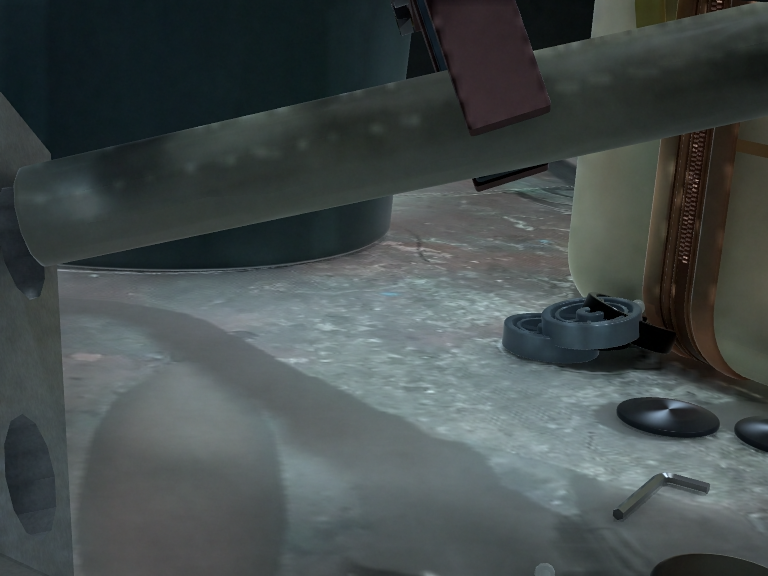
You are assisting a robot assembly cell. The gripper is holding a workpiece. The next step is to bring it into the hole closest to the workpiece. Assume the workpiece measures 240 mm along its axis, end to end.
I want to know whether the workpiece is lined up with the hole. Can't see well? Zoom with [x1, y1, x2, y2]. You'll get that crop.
[0, 0, 460, 460]
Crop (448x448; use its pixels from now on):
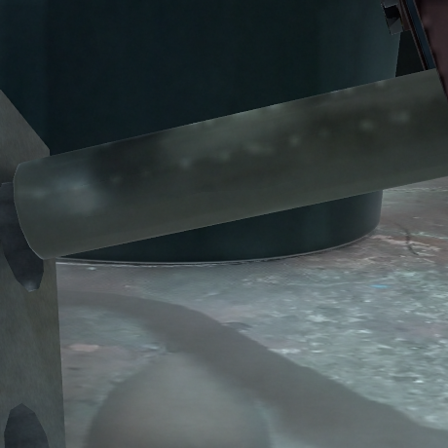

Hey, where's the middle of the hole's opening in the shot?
[20, 236]

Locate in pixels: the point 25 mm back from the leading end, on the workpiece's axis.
[117, 192]

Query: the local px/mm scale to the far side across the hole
1.3

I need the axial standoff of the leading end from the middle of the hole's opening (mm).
3.5 mm

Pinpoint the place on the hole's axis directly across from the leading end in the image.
[32, 233]

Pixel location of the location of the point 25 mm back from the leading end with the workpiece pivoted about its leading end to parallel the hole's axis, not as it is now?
[117, 192]

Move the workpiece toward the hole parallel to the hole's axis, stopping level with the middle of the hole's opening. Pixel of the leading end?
[18, 214]

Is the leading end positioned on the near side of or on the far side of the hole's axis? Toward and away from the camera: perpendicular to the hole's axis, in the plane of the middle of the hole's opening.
Far side

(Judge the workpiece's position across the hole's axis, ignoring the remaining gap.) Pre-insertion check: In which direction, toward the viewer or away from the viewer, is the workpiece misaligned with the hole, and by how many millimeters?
Away from the viewer, 2.5 mm

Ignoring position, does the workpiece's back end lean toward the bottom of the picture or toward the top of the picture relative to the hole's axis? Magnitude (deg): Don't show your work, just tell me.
0 degrees

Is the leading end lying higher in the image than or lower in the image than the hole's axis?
Higher

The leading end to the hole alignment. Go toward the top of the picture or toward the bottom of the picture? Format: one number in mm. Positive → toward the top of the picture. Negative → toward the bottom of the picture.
-6.0
